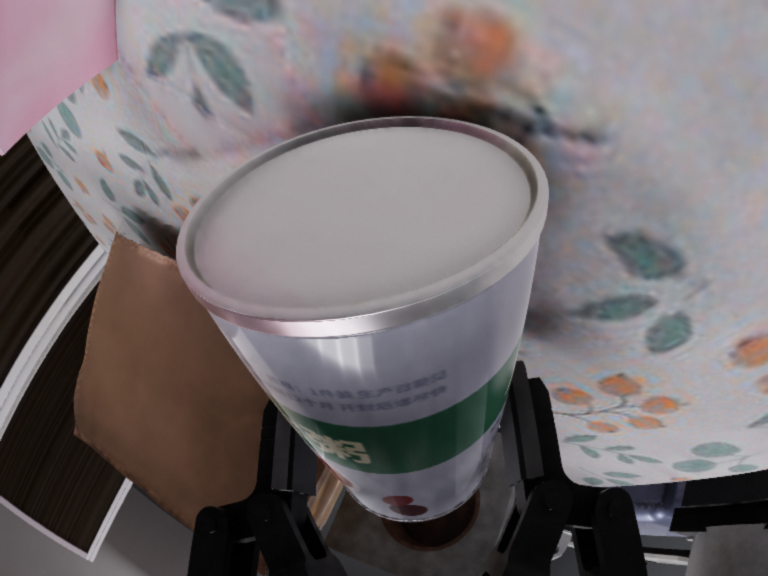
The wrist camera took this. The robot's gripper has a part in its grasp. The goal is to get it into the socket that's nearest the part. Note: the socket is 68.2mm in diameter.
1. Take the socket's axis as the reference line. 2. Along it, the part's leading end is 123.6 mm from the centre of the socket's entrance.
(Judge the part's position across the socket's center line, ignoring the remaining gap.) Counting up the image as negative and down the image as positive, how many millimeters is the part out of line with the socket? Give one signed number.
-4 mm
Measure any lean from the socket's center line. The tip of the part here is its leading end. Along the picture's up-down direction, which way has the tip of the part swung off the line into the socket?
Downward
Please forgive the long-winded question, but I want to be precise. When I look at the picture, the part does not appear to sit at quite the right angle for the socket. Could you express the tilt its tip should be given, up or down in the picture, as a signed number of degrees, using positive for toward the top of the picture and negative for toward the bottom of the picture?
+4°
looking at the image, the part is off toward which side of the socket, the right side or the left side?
the right side
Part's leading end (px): (412, 447)
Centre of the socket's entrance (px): (428, 501)
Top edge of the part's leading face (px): (410, 382)
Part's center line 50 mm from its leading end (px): (399, 387)
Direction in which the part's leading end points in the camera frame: [0.15, 0.72, 0.68]
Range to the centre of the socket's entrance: 27.7 cm
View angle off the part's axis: 22°
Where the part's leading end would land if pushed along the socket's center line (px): (463, 492)
